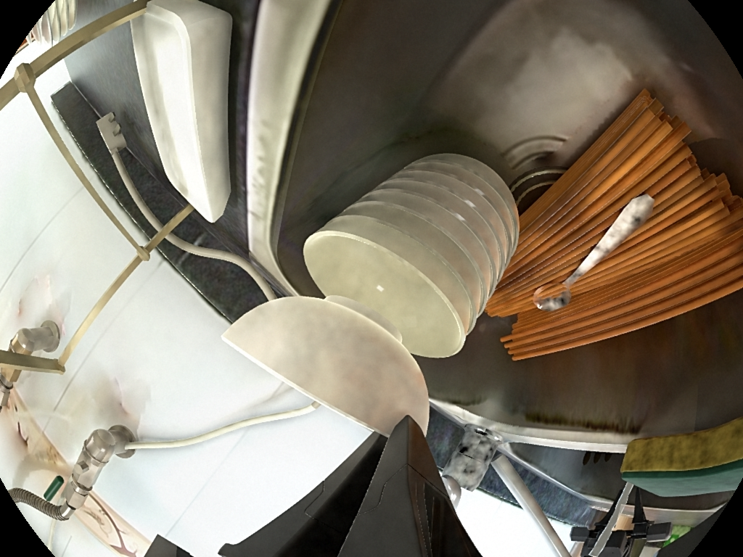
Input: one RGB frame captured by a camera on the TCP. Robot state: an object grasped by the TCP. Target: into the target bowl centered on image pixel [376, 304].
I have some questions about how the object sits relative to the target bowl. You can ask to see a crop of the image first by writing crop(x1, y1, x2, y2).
crop(240, 180, 530, 470)
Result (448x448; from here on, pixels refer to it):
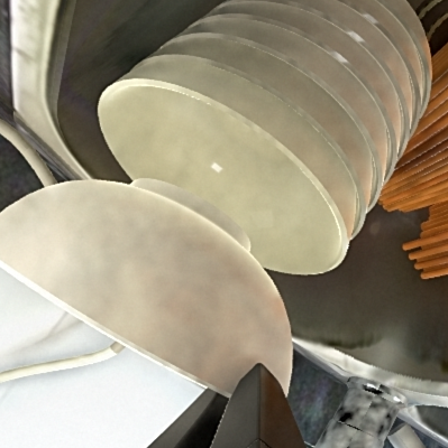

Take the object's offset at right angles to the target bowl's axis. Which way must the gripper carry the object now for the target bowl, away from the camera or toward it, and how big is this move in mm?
Away from the camera, 9.7 mm.

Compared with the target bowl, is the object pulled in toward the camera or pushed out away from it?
Pulled in

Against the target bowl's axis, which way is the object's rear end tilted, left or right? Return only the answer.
right

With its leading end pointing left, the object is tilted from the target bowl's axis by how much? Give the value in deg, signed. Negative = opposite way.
5.4

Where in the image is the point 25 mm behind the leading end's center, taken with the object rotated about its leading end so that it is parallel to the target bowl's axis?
[149, 274]

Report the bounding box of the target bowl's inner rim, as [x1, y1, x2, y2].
[101, 86, 339, 270]

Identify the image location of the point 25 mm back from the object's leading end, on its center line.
[155, 277]

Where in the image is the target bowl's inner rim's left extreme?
[101, 114]

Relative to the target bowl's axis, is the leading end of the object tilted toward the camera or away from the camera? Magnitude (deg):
0.2° toward

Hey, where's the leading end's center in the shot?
[189, 219]

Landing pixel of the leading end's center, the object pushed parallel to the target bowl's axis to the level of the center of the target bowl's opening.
[215, 182]

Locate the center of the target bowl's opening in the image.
[211, 192]
